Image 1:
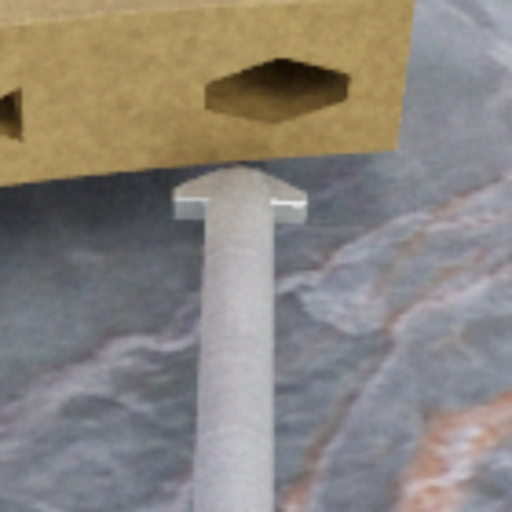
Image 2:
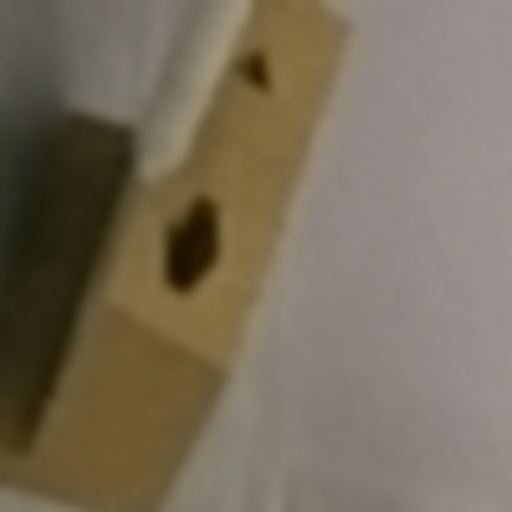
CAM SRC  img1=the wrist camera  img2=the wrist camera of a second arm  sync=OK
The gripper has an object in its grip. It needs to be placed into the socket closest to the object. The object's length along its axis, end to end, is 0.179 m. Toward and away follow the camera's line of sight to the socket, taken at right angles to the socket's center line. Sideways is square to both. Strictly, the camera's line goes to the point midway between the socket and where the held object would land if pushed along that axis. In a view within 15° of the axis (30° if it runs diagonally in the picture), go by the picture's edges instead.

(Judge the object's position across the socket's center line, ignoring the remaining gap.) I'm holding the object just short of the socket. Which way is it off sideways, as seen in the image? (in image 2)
Left.
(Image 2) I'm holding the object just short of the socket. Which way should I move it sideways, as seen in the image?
Right.
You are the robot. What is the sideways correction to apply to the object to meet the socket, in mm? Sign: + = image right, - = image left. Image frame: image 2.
+10 mm
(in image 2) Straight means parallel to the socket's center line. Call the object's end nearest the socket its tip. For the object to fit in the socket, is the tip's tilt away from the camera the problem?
No
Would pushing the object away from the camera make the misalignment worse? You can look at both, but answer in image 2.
Yes
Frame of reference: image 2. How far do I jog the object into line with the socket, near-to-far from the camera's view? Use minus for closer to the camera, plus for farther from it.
-4 mm
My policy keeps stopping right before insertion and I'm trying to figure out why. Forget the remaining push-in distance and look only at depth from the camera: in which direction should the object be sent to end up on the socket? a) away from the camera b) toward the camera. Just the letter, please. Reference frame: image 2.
b
